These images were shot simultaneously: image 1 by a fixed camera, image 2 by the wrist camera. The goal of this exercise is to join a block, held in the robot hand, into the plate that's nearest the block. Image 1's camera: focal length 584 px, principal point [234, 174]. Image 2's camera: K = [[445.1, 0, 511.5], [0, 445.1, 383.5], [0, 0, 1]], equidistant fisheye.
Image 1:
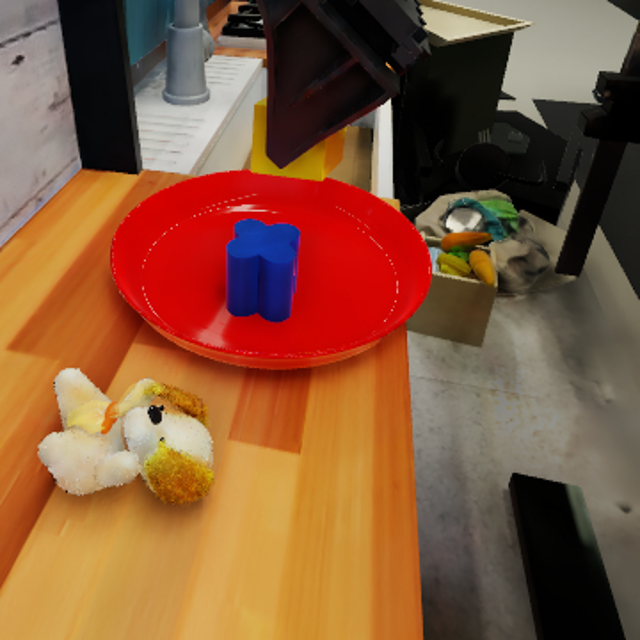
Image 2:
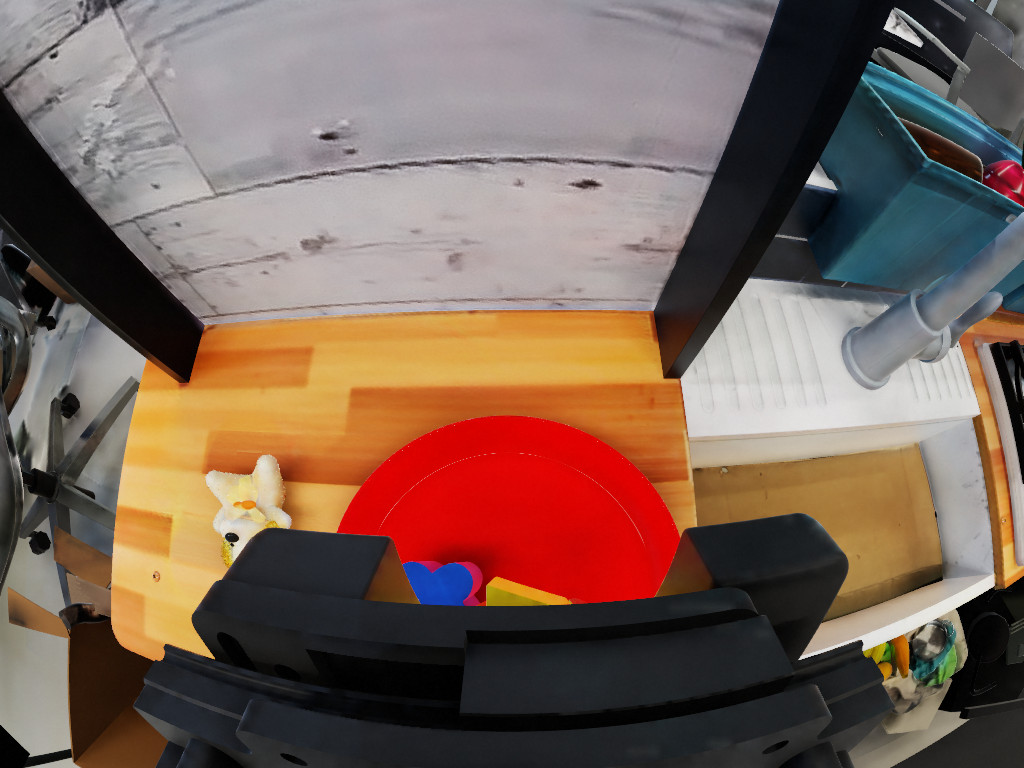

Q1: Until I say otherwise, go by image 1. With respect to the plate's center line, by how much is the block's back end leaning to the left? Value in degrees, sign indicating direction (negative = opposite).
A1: -0.8

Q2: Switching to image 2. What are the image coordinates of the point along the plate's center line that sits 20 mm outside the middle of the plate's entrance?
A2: [504, 599]

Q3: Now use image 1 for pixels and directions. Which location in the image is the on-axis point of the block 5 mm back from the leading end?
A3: [298, 158]

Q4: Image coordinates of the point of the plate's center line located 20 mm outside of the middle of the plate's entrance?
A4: [270, 211]

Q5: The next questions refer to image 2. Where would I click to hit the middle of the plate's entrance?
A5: [505, 595]

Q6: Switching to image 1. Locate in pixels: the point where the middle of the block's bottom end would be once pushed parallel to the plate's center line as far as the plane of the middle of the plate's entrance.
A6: [292, 233]

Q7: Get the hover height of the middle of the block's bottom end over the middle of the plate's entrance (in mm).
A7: 44 mm

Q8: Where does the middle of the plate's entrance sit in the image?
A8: [269, 240]

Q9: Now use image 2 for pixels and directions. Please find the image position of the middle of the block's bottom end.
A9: [531, 635]

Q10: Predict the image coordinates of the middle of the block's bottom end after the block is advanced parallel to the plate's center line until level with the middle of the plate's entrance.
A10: [529, 619]

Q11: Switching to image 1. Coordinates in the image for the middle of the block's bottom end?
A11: [297, 166]

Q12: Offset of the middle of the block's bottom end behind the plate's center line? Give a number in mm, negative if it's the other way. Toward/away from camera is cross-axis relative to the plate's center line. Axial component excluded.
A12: 9

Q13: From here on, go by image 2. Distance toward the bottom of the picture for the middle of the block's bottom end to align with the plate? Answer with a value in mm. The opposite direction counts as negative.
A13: -12

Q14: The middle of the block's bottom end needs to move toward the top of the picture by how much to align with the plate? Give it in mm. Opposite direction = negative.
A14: 12
